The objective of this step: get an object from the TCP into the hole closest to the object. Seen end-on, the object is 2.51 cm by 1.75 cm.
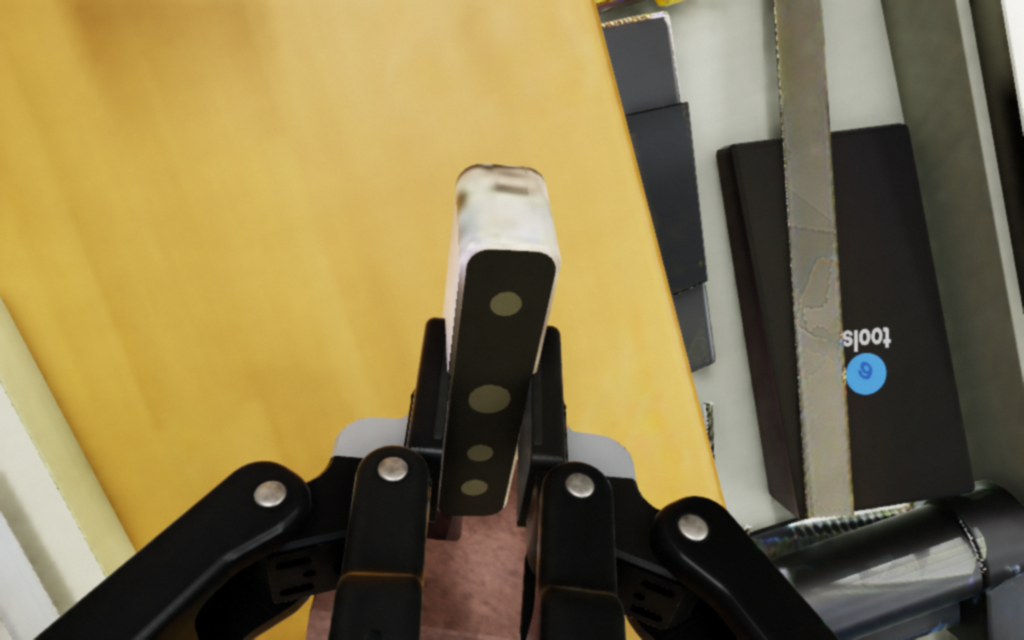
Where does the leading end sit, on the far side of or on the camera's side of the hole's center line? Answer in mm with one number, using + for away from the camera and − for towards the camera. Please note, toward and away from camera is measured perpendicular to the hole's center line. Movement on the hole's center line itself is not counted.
-4.9

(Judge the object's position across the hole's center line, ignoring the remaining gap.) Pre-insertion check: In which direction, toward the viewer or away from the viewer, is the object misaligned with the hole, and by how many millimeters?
Toward the viewer, 4.9 mm

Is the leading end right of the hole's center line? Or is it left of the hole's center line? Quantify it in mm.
right, 7.5 mm

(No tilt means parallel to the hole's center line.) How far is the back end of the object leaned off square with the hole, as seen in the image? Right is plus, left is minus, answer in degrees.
-5°

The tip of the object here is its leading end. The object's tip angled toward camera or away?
away

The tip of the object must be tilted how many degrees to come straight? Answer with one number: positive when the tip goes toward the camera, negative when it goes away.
+9°

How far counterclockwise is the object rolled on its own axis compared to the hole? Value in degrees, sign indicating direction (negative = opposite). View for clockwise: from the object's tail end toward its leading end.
7

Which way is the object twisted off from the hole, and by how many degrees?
Counterclockwise, 7°

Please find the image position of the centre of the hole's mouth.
(429, 498)

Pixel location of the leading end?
(466, 474)

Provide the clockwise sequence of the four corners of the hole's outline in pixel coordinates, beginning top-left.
(401, 457), (466, 469), (460, 543), (388, 532)

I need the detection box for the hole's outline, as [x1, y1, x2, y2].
[388, 457, 466, 543]

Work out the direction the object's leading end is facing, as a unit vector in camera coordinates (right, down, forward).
[-0.13, 0.73, 0.67]

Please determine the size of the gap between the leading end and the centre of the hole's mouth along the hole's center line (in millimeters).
16.9 mm

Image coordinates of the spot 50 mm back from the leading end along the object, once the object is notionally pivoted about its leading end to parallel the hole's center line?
(514, 311)

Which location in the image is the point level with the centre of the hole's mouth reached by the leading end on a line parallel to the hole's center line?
(453, 519)
